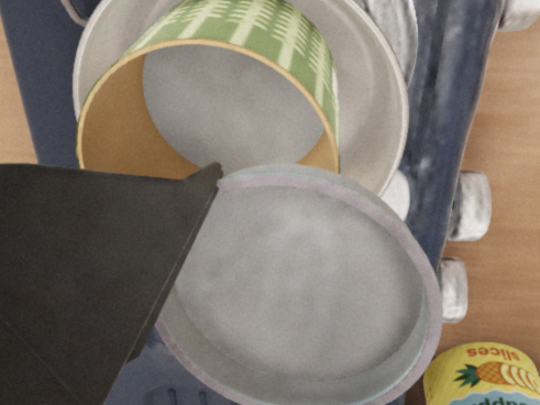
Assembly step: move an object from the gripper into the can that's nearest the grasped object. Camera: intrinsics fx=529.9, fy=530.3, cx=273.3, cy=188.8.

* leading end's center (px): (293, 281)
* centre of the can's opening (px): (206, 170)
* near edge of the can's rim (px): (227, 47)
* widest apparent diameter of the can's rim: 257 px
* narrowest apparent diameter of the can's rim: 216 px
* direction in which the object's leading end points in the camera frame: [0.21, -0.43, 0.88]
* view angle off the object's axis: 37.2°
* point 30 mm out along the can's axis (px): (173, 248)
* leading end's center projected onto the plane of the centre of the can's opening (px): (297, 241)
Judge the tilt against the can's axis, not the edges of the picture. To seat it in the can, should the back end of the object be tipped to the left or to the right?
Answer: right
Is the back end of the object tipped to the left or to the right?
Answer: left
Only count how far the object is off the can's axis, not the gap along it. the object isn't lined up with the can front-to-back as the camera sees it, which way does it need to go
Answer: forward, toward the camera
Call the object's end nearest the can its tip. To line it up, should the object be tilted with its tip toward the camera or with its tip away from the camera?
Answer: Tilt it 3.6° with its tip toward the camera.
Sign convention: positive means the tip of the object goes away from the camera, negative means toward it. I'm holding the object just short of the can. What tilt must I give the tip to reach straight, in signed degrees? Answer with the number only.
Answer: -3.6
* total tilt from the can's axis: 8.3°
